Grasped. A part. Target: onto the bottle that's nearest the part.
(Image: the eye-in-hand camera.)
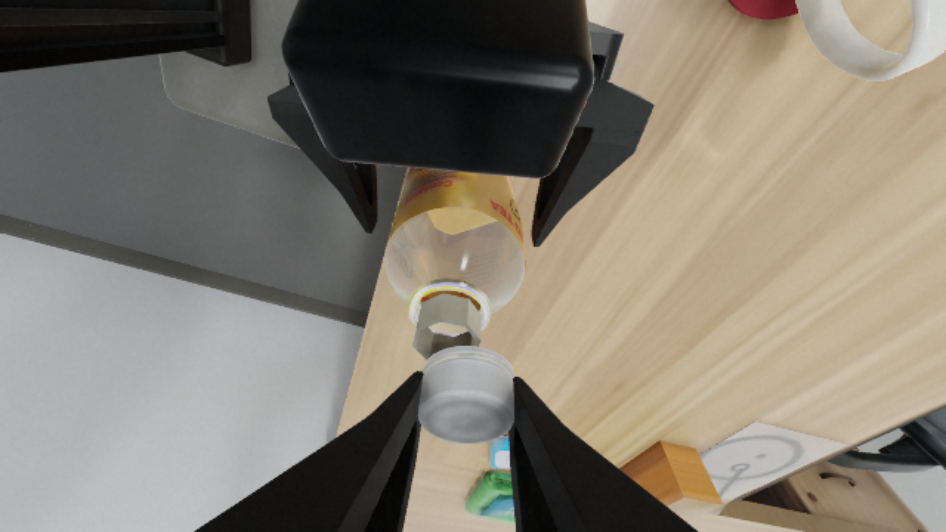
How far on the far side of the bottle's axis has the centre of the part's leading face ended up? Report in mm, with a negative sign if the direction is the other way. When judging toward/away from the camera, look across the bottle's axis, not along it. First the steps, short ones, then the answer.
Leading end at (468, 375), bottle at (446, 343)
Gap along the axis ≈ 9.2 mm
Pushed straight on, it lands at (469, 352)
Its miss has a component of 7.9 px to the far side
Scale that way ≈ 1.9 px/mm
Offset = 7.9 / 1.9 = 4.2 mm
=> 4.2

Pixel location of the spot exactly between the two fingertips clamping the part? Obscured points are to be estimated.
(467, 389)

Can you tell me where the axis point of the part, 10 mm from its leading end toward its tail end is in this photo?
(466, 403)

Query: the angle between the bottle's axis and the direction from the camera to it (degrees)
50

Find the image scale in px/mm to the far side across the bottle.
1.9

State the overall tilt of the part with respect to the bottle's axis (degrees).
1
